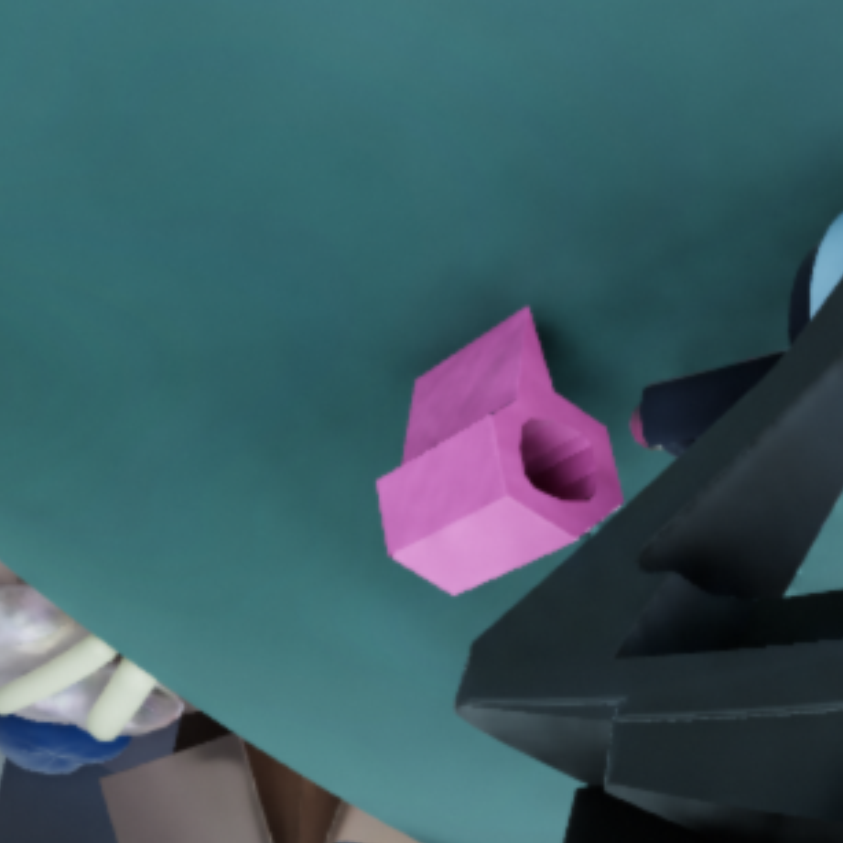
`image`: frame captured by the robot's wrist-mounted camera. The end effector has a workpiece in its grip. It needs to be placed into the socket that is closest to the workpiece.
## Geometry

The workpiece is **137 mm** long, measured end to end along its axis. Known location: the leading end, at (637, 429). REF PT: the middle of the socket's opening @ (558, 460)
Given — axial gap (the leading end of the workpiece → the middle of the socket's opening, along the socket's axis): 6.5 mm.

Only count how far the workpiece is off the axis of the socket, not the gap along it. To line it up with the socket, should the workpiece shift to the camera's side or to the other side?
the camera's side
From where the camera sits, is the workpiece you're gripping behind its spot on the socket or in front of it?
Behind
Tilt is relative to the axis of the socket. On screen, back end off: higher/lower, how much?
Lower, 12.0°
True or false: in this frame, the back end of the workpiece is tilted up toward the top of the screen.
False
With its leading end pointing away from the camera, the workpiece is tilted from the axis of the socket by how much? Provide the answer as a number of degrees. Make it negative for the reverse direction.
-1.7
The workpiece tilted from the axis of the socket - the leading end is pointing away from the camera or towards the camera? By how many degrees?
1.7° towards
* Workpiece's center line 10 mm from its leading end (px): (692, 416)
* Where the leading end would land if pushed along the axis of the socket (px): (609, 444)
